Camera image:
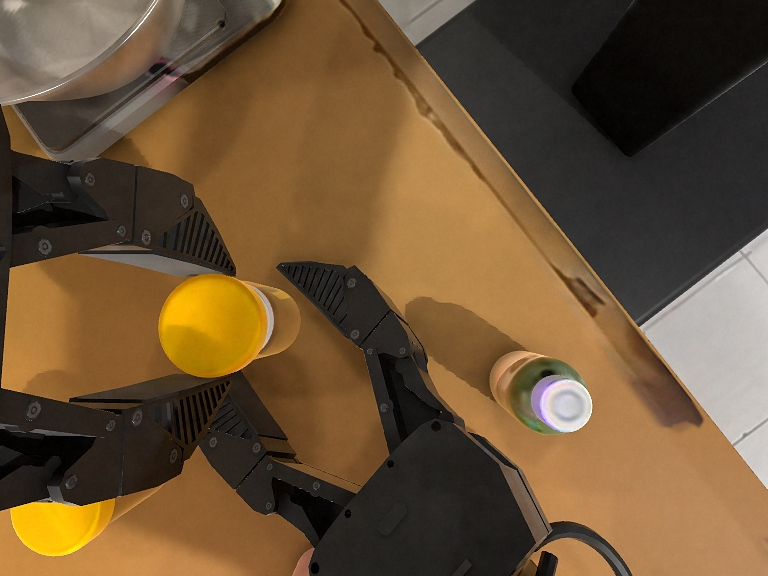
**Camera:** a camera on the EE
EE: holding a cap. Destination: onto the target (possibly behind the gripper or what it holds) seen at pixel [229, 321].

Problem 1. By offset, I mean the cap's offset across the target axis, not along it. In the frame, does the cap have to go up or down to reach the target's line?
It has to go up in the frame.
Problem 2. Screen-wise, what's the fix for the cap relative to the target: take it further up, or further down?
Take it further up on the screen.
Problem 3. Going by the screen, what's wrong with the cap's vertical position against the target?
It's low
